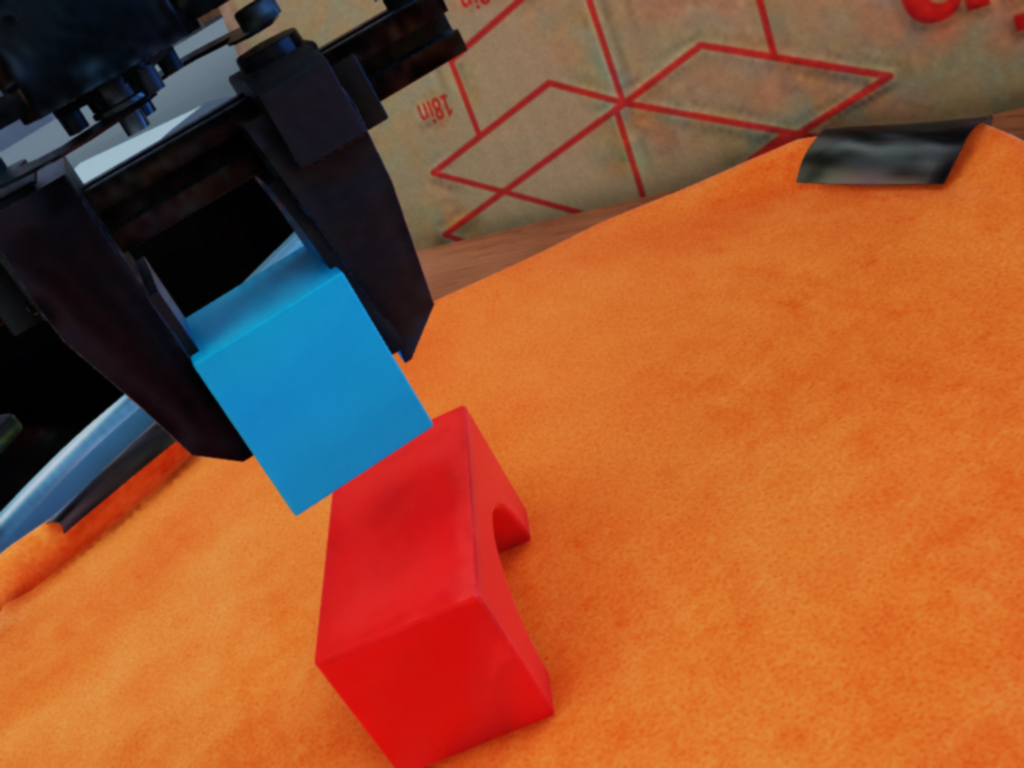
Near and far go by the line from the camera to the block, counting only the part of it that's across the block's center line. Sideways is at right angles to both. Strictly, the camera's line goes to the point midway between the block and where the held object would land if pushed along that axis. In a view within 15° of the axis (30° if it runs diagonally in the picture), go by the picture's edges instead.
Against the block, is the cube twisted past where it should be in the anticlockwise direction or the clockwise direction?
anticlockwise

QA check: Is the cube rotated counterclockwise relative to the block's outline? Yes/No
Yes

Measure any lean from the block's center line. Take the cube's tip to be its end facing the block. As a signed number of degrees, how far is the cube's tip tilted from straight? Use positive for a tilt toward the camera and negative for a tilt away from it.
+5°

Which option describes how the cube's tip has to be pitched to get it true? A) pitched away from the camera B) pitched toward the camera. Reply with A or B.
A

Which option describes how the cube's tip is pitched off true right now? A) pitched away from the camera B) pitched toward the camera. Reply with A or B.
B
